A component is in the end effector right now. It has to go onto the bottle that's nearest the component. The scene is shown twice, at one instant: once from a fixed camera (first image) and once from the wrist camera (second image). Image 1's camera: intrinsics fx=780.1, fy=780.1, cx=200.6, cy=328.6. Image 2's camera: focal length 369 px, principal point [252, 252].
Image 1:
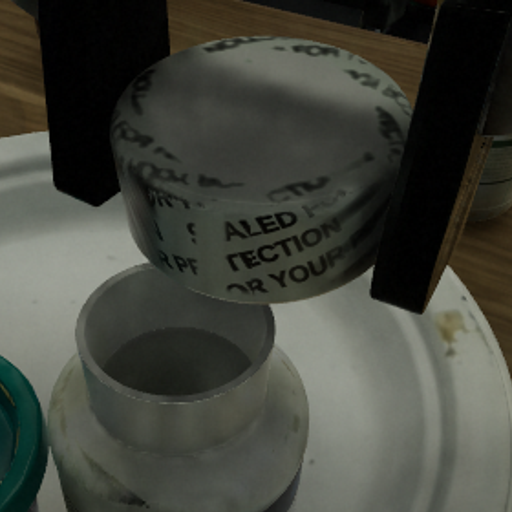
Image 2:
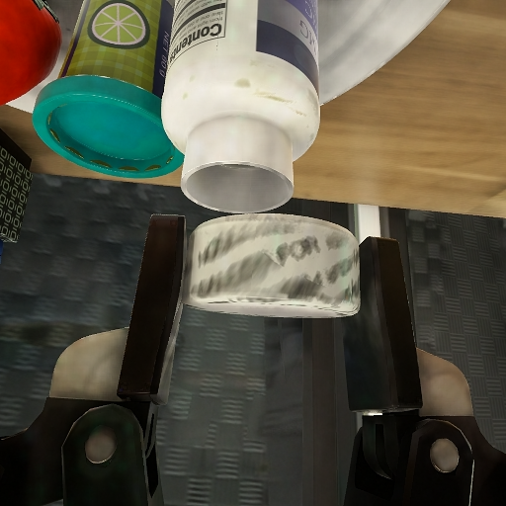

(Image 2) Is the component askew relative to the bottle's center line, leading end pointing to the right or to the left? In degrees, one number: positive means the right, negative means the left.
+2
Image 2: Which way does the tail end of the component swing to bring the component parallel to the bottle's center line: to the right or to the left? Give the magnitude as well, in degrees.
right, 2°
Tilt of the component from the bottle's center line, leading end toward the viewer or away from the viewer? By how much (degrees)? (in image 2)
toward, 3°
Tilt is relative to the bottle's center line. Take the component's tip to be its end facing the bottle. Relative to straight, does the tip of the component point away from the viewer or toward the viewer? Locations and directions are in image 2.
toward
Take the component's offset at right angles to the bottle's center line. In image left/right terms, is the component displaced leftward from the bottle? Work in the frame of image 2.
No
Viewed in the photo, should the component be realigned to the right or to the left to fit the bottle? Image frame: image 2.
Left
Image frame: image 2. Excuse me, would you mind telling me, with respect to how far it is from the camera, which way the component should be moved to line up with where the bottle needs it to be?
Farther from the camera
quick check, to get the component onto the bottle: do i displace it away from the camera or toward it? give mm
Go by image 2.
away from the camera, 10.3 mm
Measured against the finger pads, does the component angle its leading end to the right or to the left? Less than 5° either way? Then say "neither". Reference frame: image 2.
neither
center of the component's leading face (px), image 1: [261, 212]
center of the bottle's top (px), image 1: [175, 324]
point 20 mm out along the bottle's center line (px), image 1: [172, 223]
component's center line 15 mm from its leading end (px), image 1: [262, 124]
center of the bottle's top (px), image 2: [237, 191]
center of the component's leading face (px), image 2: [273, 238]
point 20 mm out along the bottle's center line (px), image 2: [233, 260]
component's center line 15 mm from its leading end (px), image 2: [270, 302]
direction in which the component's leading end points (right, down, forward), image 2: [0.06, -0.97, 0.24]
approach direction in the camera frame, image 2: [0.03, -0.96, 0.29]
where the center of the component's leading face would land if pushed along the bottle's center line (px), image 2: [274, 174]
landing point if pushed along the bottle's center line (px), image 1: [255, 296]
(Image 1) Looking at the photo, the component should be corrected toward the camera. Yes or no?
Yes
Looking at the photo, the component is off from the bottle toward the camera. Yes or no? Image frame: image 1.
No
